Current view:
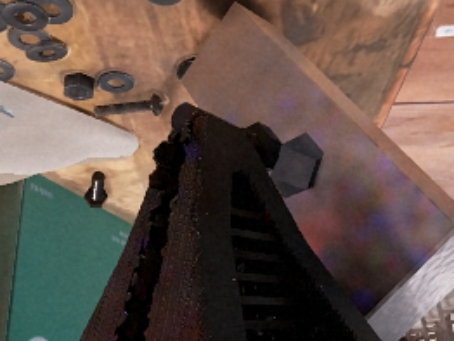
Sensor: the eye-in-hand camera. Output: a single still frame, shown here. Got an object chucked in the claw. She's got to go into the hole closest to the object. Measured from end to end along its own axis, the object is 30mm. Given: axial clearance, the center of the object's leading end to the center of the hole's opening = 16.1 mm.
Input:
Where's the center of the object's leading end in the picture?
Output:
[262, 153]

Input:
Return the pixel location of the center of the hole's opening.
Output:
[295, 165]

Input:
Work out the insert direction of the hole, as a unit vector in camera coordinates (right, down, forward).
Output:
[0.73, 0.28, 0.63]

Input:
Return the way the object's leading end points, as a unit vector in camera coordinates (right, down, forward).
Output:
[0.71, 0.31, 0.63]

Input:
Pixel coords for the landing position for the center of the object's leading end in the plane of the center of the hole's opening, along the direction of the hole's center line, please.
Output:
[300, 168]

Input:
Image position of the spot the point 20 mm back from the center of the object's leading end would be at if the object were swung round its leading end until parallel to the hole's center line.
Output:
[208, 132]

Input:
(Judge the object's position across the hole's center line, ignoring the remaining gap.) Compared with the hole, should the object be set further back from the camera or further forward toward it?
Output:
Further back

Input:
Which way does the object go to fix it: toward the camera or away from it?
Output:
Away from the camera, 2.0 mm.

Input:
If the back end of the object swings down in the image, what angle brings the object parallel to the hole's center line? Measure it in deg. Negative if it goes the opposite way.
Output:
2

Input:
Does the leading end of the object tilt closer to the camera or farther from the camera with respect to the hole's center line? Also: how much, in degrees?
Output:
0°
